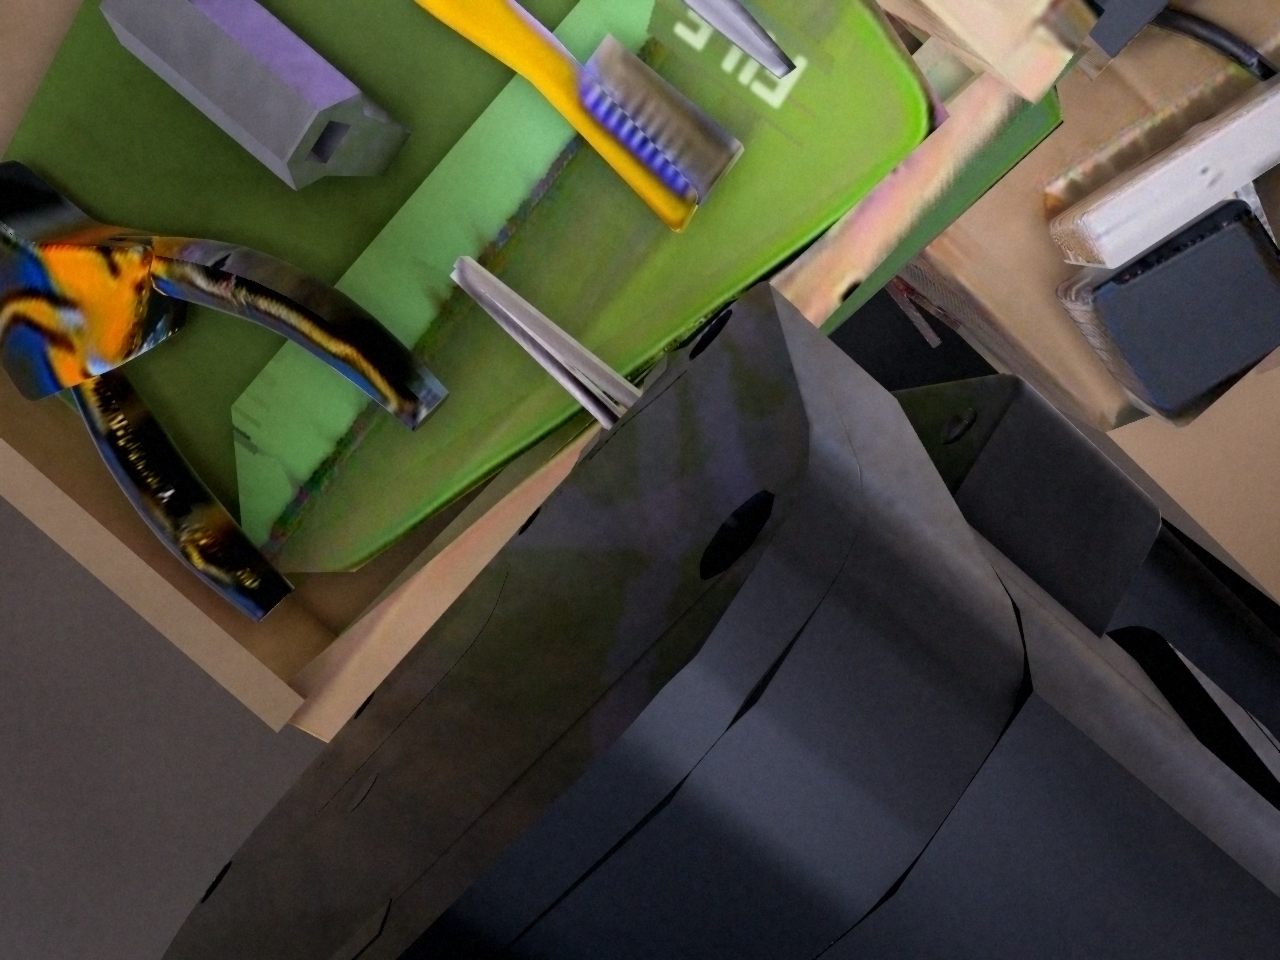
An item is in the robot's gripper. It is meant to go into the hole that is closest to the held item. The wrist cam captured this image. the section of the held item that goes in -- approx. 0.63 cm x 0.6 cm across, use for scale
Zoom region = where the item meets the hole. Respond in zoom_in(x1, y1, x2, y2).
zoom_in(130, 0, 580, 450)
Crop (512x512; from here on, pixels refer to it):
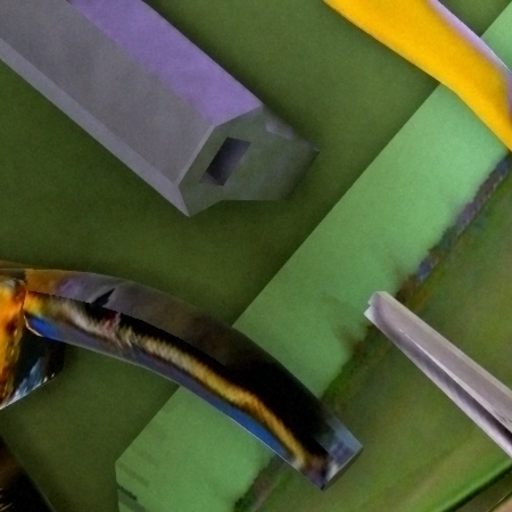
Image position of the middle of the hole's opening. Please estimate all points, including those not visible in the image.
(225,162)
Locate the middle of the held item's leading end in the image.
(373,301)
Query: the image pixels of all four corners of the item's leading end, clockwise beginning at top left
(375,290), (386,291), (371,310), (359,311)
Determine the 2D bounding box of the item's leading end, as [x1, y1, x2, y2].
[359, 290, 386, 311]
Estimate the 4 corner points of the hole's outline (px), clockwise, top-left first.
(227,136), (251,142), (223,186), (198,182)
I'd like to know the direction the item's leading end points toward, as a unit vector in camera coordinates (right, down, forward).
[-0.76, -0.65, -0.05]
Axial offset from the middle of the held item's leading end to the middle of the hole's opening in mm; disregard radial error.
34.4 mm
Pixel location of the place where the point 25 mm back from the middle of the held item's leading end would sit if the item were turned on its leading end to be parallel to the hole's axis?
(499,407)
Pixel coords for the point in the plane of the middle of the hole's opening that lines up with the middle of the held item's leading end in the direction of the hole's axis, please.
(197,152)
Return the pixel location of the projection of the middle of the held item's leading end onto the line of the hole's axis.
(391,302)
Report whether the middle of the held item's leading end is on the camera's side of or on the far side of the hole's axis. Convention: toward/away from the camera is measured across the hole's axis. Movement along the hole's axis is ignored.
Camera's side
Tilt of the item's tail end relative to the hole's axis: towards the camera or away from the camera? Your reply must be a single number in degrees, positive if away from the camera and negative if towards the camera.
1
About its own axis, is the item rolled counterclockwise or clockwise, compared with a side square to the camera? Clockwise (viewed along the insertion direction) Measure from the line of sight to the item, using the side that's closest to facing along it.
Counterclockwise
